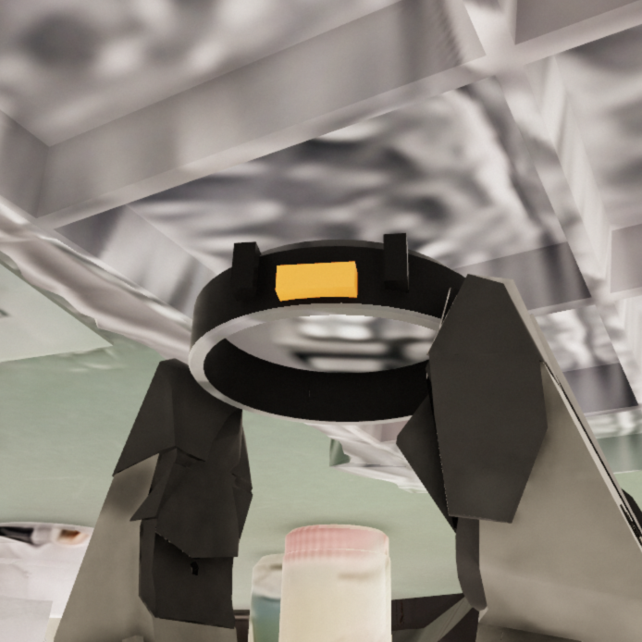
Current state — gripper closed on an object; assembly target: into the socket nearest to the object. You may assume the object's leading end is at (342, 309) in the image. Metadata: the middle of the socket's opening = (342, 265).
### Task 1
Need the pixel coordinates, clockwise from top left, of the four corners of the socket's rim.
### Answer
(52, 228), (495, 72), (592, 297), (262, 365)

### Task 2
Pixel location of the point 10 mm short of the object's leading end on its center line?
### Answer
(341, 365)

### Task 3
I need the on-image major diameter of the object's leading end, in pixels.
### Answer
274

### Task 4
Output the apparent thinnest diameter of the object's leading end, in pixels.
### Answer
129

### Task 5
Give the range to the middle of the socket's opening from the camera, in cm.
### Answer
11.5 cm

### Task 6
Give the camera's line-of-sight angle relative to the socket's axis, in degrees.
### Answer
59

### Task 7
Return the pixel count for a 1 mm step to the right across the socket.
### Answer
6.4

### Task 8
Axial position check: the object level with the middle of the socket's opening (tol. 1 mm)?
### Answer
No

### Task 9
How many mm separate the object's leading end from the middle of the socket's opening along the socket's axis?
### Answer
4.2 mm

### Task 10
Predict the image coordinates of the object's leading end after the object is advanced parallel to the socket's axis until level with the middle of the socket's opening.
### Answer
(342, 286)

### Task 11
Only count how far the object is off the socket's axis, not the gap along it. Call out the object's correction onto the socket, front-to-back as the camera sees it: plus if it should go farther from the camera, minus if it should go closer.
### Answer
-6.7 mm

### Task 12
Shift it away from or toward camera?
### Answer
Toward

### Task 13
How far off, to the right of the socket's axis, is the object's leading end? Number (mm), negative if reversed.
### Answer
0.2

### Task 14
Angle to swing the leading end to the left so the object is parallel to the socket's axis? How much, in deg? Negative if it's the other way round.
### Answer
0
